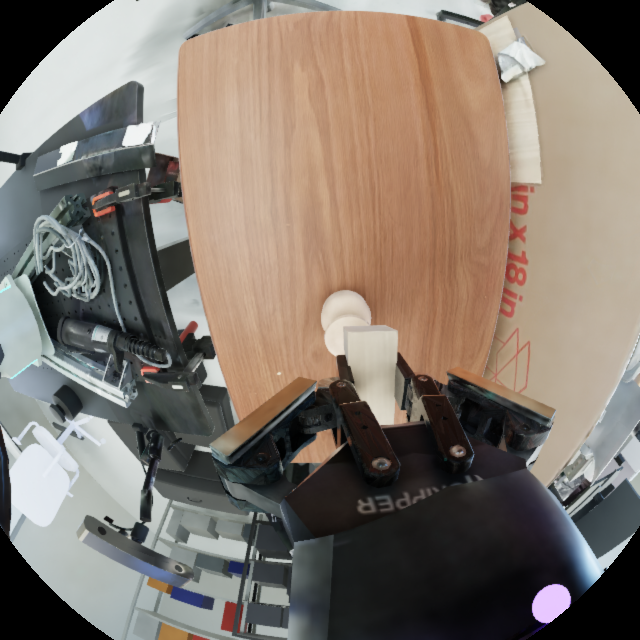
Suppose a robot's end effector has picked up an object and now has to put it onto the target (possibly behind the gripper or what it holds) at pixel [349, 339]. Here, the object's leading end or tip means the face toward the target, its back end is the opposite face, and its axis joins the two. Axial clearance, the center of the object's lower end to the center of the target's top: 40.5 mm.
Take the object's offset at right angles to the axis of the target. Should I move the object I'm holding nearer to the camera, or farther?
I should move it nearer.

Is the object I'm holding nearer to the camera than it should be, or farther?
It's farther than it should be.

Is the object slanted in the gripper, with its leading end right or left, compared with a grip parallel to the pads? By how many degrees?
0 degrees

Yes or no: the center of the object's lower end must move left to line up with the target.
Yes

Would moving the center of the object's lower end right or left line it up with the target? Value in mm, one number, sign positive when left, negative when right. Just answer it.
+8

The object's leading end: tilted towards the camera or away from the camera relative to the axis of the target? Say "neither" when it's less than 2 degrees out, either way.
Away

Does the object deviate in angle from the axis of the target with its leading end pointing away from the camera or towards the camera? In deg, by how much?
Away, 19 degrees

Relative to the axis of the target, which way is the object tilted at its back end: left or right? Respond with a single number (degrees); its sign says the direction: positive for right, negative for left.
+5
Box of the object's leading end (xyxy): [343, 324, 385, 409]
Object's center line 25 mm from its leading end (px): (371, 380)
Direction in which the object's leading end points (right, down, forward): [0.01, -0.10, 0.99]
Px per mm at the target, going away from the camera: 1.1
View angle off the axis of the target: 30 degrees
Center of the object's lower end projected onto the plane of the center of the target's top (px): (358, 340)
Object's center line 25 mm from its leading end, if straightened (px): (369, 392)
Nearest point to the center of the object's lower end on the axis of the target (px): (353, 367)
